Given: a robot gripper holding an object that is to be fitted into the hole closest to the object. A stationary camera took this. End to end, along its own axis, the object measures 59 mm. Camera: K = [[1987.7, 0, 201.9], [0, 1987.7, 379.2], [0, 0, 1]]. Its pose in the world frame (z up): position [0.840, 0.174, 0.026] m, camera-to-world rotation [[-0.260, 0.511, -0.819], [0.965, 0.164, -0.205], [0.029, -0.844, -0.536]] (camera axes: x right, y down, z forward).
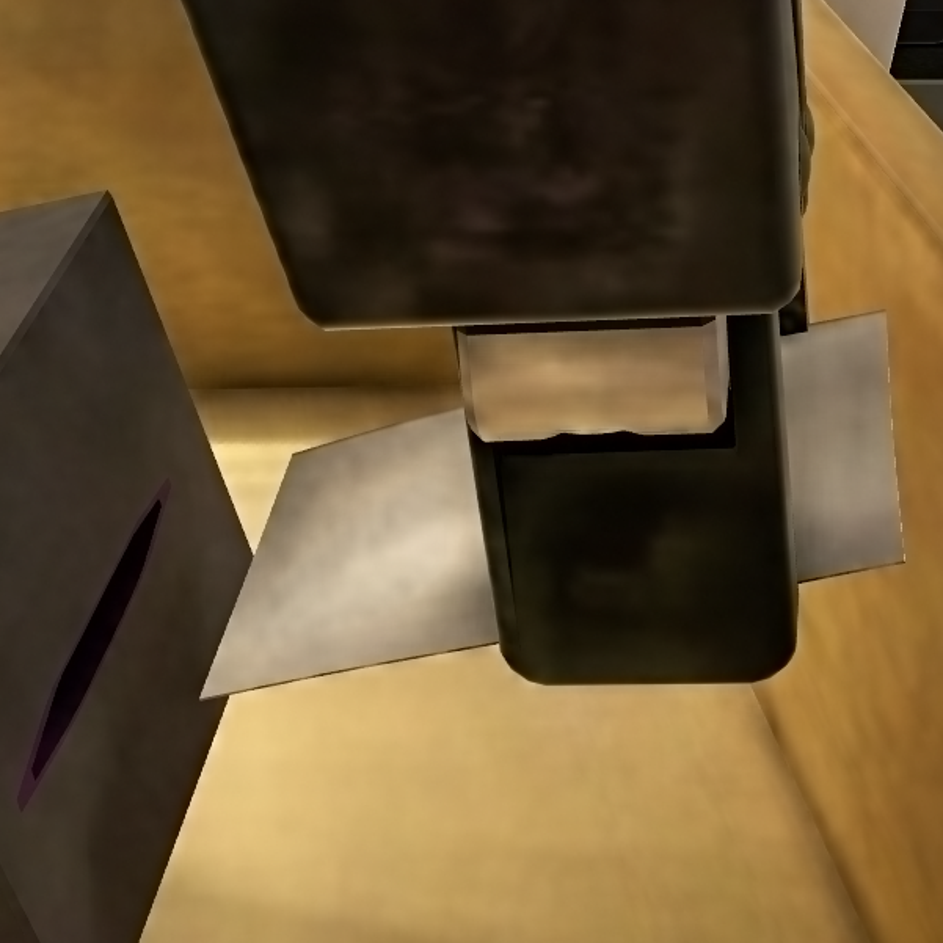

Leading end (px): (245, 569)
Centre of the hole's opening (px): (102, 627)
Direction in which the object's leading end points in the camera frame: [-0.89, 0.25, 0.39]
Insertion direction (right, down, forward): [-0.91, 0.15, 0.38]
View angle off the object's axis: 67.1°
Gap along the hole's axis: 0.0108 m
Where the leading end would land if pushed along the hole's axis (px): (139, 582)
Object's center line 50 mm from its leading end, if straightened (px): (802, 500)

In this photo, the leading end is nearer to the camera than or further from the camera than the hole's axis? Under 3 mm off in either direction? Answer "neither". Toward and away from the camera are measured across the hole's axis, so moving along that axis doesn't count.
Further

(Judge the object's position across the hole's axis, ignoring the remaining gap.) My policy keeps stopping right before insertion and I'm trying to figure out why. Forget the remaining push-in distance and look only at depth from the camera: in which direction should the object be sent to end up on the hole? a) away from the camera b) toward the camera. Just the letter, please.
b

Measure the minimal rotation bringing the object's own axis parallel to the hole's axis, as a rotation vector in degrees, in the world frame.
[-5, 1, -2]

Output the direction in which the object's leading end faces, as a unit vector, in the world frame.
[0.04, -0.90, -0.44]

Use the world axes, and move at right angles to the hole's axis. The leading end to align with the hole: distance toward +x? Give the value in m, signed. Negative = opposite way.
0.0094

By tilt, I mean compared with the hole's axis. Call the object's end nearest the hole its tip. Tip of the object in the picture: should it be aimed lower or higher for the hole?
higher

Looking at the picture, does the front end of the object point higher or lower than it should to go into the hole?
lower

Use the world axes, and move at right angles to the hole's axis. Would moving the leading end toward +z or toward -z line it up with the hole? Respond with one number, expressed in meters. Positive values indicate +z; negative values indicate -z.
0.0019

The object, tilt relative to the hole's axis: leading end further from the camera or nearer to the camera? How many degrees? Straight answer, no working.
Further, 1.0°
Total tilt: 5.8°
